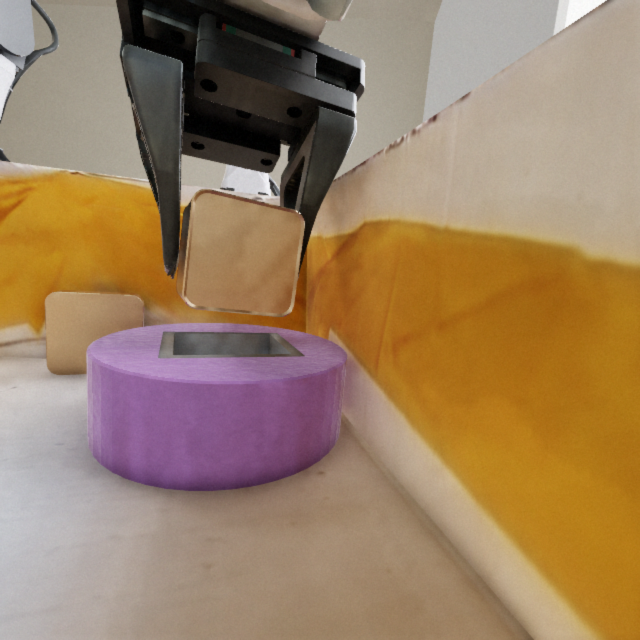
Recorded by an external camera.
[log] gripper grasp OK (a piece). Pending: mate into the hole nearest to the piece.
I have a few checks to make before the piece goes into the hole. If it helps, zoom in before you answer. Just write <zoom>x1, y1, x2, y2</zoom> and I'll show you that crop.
<zoom>90, 140, 350, 400</zoom>
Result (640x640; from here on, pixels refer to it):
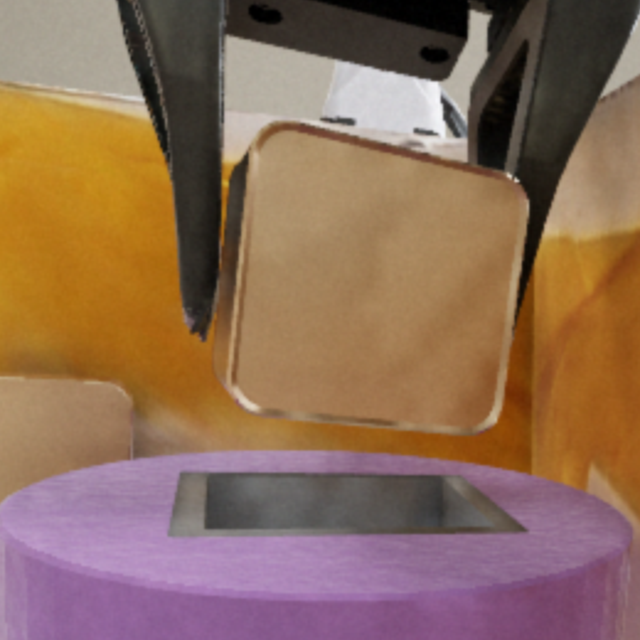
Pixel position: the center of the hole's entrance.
(343, 499)
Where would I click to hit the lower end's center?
(347, 415)
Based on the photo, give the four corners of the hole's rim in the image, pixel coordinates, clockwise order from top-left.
(207, 475), (443, 478), (498, 526), (201, 529)
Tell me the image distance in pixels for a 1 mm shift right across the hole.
5.6
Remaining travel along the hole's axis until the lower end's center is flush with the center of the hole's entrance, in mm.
15.3 mm
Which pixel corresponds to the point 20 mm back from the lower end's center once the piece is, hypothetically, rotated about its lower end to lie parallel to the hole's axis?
(352, 307)
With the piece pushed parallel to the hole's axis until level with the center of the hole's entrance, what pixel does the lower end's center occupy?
(343, 494)
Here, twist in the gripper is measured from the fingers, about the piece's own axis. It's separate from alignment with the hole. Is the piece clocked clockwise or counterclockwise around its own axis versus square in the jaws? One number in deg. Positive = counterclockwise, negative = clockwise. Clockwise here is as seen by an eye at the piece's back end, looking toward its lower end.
+4.5
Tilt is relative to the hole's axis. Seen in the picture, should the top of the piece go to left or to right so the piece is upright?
left
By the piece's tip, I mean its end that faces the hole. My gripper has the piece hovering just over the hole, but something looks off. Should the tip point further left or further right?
Further right.
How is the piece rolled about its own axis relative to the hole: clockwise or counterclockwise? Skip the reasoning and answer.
Counterclockwise
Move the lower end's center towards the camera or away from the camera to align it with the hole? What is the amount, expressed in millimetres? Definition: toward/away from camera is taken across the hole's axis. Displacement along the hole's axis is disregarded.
4.0 mm towards
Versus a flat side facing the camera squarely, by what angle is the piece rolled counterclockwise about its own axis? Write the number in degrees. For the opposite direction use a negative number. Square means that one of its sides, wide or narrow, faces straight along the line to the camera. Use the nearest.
+11.6
